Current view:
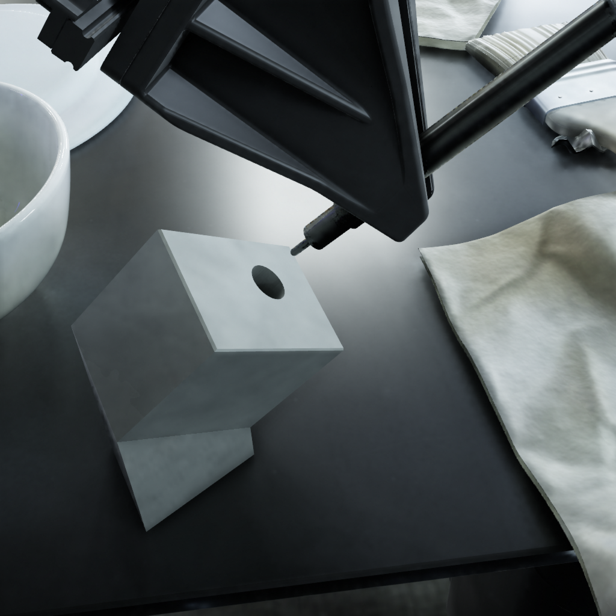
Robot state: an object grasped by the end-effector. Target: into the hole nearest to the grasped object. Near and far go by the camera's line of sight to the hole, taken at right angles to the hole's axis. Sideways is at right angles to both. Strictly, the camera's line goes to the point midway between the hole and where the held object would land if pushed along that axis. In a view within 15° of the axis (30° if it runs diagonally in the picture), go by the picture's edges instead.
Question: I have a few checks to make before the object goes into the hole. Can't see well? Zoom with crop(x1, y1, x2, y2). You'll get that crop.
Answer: crop(220, 160, 380, 320)
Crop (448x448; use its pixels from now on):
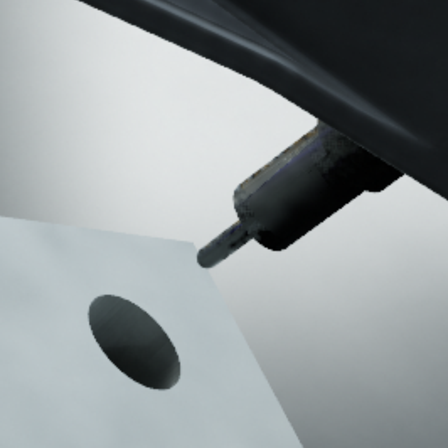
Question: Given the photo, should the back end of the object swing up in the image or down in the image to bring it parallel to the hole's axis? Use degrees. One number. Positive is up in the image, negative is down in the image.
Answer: 6
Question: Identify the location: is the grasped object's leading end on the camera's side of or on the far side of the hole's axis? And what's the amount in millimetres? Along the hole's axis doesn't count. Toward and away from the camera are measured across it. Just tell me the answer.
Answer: 0.9 mm to the camera's side
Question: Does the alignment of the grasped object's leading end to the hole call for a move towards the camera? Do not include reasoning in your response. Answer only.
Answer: No
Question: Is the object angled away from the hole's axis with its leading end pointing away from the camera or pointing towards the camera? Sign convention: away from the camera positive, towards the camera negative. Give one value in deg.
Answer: 5
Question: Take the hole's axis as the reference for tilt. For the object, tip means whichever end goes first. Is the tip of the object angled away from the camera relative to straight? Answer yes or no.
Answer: yes
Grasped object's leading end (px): (199, 263)
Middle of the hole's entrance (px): (134, 341)
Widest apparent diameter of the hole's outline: 118 px
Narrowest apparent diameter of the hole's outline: 60 px
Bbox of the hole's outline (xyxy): [88, 294, 180, 389]
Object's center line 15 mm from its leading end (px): (301, 187)
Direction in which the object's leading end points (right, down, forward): [-0.68, 0.47, 0.56]
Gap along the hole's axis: 12.6 mm
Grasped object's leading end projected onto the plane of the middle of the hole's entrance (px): (123, 336)
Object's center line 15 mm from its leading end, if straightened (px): (296, 171)
